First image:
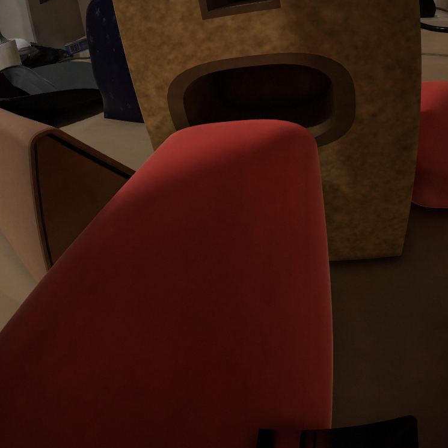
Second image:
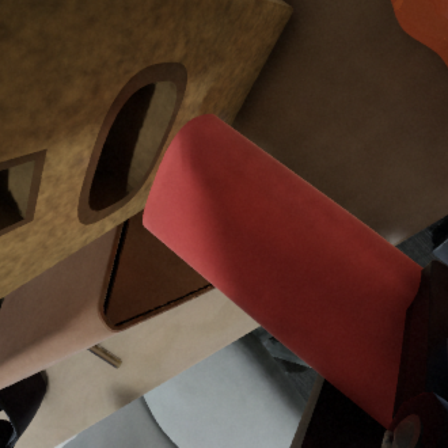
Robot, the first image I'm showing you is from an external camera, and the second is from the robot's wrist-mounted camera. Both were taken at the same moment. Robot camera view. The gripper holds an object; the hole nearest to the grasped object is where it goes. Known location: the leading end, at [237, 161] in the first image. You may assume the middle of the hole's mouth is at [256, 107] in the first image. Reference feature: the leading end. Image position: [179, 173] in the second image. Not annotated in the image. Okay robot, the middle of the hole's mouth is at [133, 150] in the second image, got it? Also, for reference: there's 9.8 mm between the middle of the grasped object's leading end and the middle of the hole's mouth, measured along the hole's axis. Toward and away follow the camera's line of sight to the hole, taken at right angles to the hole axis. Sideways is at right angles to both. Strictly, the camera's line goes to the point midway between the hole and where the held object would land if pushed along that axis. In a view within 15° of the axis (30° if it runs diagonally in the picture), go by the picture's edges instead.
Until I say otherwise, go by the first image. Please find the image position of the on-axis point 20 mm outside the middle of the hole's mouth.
[239, 145]
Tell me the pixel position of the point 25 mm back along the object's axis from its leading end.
[212, 224]
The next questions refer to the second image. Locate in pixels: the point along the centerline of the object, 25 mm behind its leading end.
[246, 226]
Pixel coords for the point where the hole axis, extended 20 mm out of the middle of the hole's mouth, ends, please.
[192, 198]
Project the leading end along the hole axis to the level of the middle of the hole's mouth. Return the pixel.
[153, 153]
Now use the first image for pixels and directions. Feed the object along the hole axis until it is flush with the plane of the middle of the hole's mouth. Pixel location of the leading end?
[245, 142]
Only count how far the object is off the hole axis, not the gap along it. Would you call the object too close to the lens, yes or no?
No
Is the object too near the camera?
No
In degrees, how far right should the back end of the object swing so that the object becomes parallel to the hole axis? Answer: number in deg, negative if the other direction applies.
-1.0
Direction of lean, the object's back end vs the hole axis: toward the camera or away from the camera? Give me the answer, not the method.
toward
